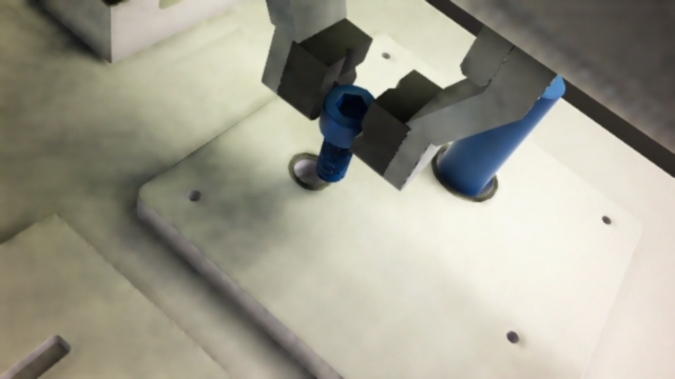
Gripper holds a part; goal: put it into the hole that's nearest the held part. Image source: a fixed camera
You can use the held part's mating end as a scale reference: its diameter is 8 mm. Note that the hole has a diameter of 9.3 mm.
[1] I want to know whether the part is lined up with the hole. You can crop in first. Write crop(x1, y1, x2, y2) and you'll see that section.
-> crop(240, 50, 410, 220)
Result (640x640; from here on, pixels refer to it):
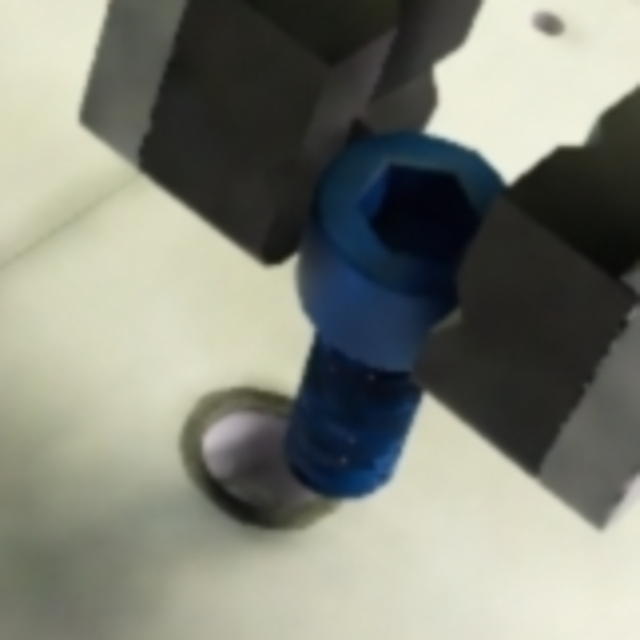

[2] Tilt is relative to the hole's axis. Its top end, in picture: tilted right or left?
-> left

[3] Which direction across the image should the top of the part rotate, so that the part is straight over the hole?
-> Right

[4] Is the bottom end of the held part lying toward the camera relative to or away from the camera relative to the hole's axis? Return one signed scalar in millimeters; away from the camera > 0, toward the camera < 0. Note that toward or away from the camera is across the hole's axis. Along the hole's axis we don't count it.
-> -2.1

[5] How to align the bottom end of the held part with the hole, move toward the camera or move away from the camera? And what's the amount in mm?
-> away, 2.1 mm

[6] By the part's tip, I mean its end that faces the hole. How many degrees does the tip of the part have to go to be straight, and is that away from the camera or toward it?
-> 9°, toward the camera

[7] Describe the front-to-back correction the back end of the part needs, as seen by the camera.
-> Leaning away from the camera

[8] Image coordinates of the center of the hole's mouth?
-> [265, 456]

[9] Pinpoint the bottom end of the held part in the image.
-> [338, 455]

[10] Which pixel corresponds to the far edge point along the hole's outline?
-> [286, 413]

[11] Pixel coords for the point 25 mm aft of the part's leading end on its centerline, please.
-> [410, 241]

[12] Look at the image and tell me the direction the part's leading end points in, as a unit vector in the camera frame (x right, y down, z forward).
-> [-0.18, 0.49, 0.85]

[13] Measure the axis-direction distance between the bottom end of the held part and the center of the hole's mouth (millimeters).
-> 5.8 mm

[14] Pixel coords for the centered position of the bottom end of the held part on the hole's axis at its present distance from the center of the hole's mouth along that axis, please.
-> [287, 408]

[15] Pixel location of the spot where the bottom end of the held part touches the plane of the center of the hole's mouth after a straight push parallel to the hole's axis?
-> [316, 503]

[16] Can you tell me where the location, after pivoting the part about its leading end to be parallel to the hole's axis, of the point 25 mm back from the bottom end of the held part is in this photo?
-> [456, 209]
